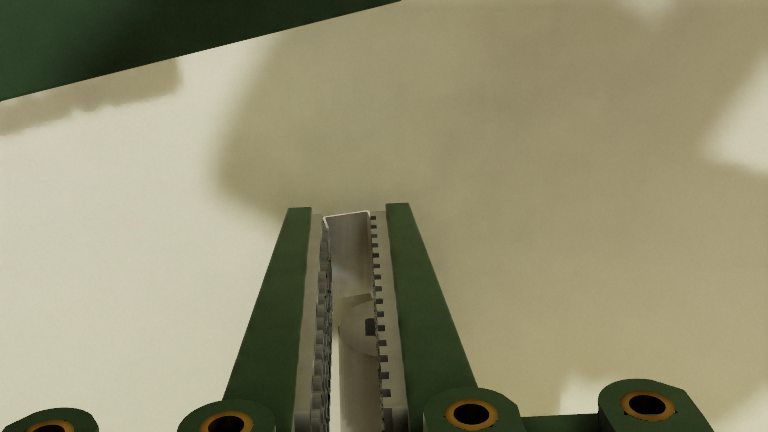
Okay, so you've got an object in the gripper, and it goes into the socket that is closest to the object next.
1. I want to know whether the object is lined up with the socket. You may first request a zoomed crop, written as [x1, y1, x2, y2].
[250, 150, 510, 410]
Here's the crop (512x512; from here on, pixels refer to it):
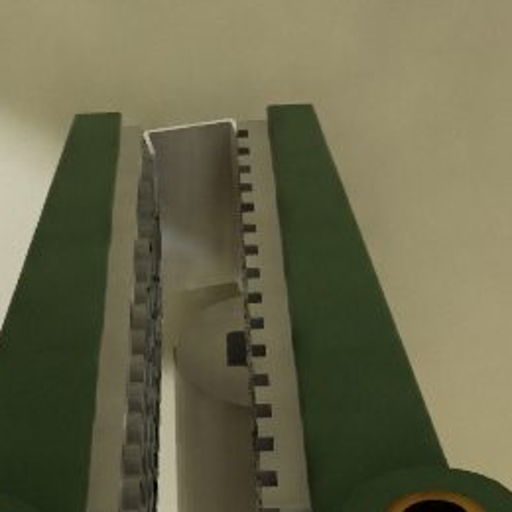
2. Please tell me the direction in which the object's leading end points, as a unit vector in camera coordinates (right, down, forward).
[0.03, 0.87, 0.50]
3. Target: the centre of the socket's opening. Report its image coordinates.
x=278, y=347
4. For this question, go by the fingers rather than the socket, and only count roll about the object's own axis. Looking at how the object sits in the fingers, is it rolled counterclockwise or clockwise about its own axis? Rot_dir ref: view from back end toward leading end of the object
Counterclockwise
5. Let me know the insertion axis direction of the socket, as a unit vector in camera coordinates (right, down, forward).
[0.00, 0.89, 0.46]
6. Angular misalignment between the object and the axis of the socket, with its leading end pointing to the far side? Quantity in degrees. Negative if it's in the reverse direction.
3
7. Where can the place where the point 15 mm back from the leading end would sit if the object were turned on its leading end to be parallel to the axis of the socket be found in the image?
x=199, y=171
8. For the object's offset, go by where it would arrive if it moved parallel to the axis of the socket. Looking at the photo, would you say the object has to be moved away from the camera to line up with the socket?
Yes
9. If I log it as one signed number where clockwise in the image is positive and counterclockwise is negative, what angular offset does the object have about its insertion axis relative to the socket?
-12°
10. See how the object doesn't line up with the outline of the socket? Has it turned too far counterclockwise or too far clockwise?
counterclockwise
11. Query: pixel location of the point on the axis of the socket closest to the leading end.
x=279, y=245
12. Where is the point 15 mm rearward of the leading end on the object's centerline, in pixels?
x=195, y=175
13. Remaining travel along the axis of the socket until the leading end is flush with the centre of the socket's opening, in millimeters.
13 mm
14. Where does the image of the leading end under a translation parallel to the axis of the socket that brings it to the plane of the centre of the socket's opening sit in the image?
x=203, y=403
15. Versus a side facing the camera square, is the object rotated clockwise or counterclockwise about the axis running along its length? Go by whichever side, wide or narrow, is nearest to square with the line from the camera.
Counterclockwise
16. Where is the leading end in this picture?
x=201, y=298
